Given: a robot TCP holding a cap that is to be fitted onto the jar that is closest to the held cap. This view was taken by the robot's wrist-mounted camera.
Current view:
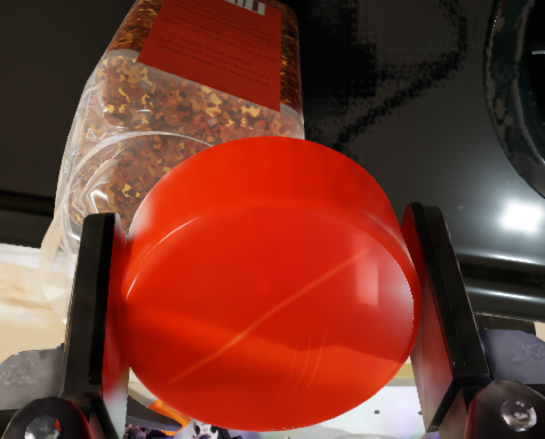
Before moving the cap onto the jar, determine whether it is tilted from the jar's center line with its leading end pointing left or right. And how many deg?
5° left
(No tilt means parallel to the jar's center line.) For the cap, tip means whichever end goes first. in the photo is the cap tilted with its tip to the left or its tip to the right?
left
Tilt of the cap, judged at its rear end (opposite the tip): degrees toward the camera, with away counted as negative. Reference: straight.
2°
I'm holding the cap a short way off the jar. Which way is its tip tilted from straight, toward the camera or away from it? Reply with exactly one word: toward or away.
away
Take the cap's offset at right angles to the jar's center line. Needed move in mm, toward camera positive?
-13.8 mm
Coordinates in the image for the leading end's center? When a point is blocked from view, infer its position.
(263, 259)
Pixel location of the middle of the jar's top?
(152, 283)
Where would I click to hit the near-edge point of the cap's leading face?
(286, 135)
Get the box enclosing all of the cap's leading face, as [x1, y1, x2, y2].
[127, 135, 397, 359]
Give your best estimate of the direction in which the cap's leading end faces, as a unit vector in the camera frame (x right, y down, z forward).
[-0.06, -0.54, 0.84]
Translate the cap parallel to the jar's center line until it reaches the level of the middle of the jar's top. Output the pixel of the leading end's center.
(264, 246)
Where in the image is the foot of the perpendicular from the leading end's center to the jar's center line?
(149, 296)
